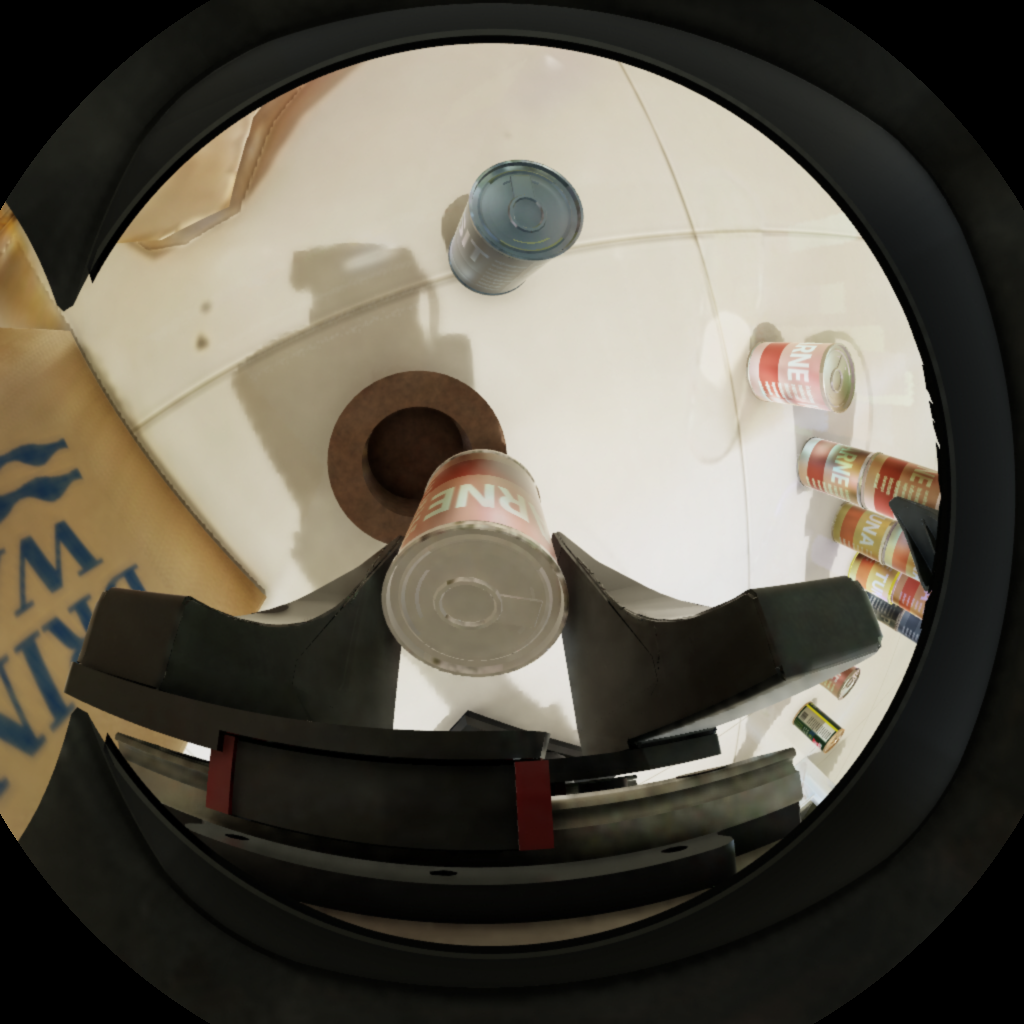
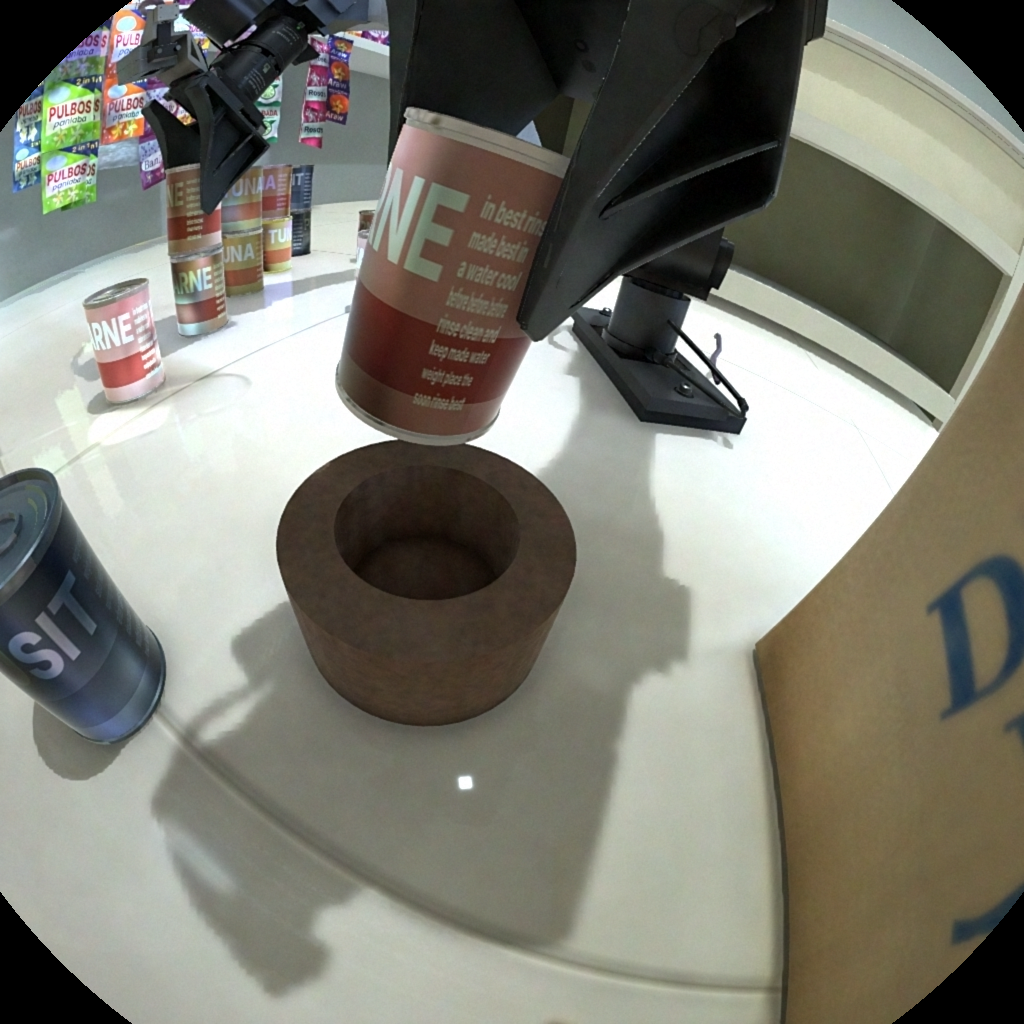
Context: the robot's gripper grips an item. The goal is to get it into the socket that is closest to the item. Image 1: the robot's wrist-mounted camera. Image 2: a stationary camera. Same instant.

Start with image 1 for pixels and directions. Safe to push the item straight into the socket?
No. Swing the item's back end 13° right and 4° up in the image, pivoting on its leading end. Move the item 2.68 cm left and 1.61 cm up in the image. Then push it straight in.
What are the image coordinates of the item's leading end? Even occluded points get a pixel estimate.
(481, 506)
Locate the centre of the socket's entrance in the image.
(418, 463)
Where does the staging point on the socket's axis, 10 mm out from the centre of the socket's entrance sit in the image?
(418, 467)
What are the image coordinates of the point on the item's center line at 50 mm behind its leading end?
(478, 559)
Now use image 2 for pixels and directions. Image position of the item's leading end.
(418, 388)
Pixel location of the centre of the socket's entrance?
(427, 522)
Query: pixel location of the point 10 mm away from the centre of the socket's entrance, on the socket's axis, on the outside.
(429, 498)
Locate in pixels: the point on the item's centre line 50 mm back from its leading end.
(470, 240)
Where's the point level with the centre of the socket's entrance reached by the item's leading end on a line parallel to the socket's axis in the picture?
(414, 460)
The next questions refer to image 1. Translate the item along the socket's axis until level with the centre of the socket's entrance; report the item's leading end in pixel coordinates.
(471, 490)
